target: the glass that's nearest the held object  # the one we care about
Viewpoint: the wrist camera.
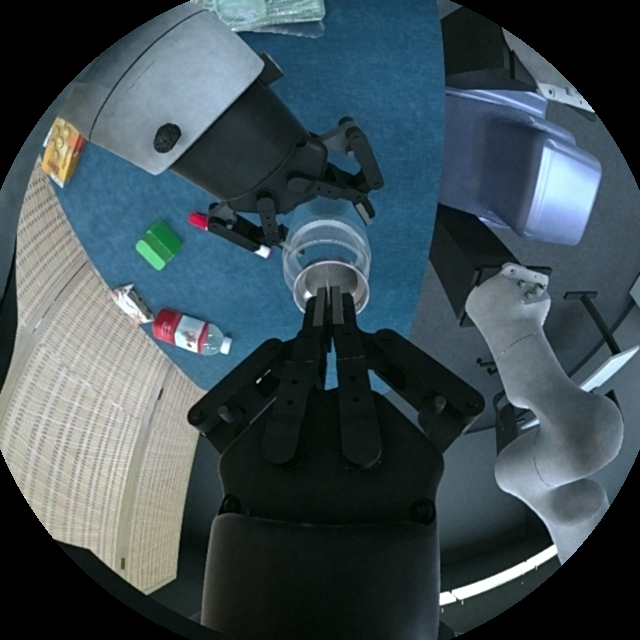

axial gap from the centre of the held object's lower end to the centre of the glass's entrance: 4.1 mm
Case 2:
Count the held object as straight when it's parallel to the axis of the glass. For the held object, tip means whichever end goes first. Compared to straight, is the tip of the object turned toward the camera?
No
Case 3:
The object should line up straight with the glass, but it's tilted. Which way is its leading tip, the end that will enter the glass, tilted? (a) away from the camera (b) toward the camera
a
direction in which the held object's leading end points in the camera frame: [0.05, -0.68, 0.73]
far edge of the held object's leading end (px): x=330, y=305
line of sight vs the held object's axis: 34°
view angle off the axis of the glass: 38°
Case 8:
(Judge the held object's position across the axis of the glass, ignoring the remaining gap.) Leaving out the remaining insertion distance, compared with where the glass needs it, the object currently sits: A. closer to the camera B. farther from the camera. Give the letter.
B
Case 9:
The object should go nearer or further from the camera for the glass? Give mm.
Nearer, 2.3 mm.
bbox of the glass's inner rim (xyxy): [287, 243, 364, 303]
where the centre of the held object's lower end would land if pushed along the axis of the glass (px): x=331, y=278
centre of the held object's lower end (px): x=331, y=282
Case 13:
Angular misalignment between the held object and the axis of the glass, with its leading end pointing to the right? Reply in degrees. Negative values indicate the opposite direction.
1
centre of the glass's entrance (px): x=326, y=276
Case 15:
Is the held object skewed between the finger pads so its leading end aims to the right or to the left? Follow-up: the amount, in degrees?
Unclear from this view: probably between 8° left and 35° right. A closer look or another angle would help.
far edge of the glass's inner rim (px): x=325, y=303
